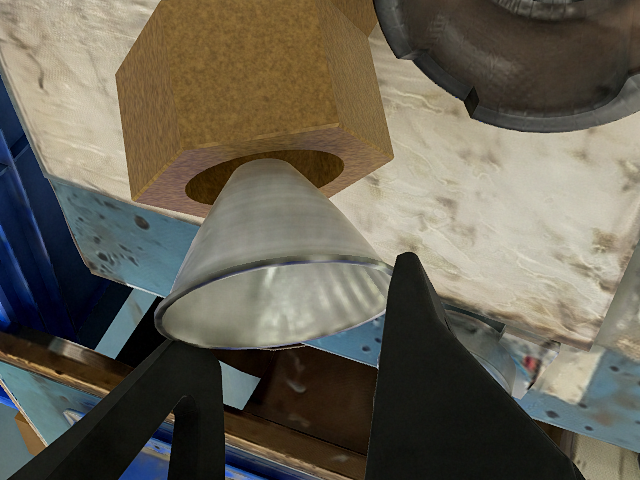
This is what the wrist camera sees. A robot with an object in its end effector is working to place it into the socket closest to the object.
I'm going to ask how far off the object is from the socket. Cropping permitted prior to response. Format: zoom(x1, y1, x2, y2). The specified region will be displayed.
zoom(40, 60, 370, 390)
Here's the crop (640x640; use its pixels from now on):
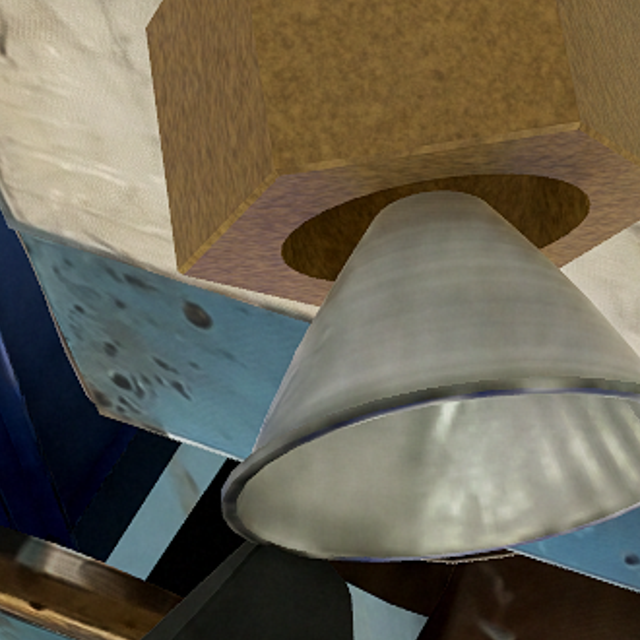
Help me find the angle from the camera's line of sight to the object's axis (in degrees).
60 degrees
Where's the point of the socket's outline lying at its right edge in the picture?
(590, 207)
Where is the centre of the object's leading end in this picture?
(432, 223)
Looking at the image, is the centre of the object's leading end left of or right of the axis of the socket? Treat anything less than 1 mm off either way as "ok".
ok
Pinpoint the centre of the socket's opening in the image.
(437, 233)
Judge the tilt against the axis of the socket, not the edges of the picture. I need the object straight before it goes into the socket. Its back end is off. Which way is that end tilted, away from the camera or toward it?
Toward the camera.
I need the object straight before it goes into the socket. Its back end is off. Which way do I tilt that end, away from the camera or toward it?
Away from the camera.
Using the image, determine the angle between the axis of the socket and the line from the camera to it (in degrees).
72 degrees
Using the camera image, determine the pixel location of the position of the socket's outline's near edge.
(428, 179)
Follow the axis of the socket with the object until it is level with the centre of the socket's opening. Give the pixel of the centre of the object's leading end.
(429, 204)
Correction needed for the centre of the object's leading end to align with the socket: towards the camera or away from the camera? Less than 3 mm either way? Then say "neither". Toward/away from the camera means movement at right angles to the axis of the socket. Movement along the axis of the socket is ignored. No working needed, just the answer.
away
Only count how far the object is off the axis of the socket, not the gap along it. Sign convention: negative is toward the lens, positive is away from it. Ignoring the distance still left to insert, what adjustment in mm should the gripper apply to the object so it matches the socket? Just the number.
10.8
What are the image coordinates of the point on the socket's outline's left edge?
(282, 260)
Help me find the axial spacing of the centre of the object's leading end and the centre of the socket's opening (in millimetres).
2.3 mm
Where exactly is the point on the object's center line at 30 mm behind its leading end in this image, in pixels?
(469, 477)
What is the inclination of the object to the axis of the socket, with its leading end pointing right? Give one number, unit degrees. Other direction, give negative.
1
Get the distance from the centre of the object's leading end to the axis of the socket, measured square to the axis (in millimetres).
10.8 mm
